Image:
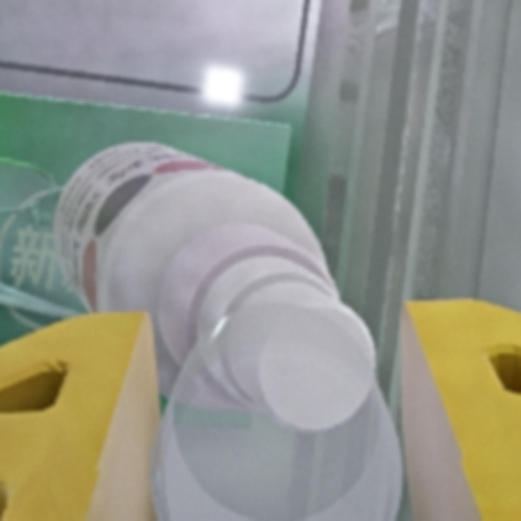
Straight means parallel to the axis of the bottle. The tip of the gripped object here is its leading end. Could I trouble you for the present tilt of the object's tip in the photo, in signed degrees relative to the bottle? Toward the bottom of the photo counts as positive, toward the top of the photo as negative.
+5°
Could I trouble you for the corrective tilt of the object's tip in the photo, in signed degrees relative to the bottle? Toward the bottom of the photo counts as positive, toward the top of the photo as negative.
-5°
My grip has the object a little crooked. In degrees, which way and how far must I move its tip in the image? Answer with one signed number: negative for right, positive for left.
14°
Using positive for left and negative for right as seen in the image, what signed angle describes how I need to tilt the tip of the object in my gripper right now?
14°
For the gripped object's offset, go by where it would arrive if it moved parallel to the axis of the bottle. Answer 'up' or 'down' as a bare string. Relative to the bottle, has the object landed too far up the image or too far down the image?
up
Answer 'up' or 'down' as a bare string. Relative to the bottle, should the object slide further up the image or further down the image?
down
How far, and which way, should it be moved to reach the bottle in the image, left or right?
9.7 mm right
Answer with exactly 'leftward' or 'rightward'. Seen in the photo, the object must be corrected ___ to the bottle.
rightward
